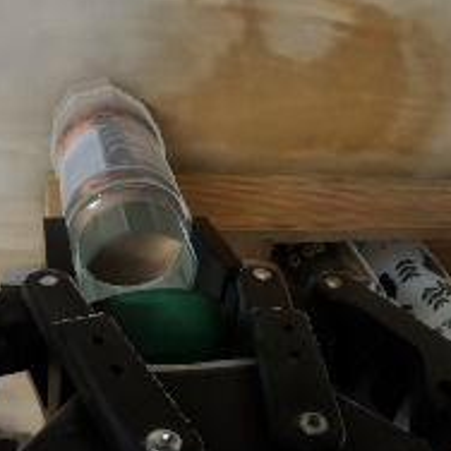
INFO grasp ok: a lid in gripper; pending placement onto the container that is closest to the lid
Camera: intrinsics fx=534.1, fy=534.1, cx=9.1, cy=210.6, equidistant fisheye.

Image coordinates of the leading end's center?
(147, 317)
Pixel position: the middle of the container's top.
(139, 277)
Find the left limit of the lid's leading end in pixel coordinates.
(73, 325)
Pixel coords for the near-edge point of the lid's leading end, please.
(135, 289)
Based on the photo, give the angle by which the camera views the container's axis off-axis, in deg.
41.8
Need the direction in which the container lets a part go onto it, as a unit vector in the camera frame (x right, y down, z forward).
[0.03, -0.55, 0.84]
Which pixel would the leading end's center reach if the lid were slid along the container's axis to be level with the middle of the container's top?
(138, 277)
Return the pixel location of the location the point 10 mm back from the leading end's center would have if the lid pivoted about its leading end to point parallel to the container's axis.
(154, 345)
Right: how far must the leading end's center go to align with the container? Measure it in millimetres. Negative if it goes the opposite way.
0.2
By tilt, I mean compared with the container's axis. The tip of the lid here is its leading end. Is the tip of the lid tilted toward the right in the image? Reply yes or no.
yes
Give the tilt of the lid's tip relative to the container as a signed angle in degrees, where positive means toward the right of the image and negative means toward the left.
+7.9°
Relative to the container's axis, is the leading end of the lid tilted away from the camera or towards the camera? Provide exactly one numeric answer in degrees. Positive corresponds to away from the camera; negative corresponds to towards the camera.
-24.6
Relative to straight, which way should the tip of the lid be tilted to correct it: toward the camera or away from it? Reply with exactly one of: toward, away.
away
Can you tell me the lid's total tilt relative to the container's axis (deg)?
25.7
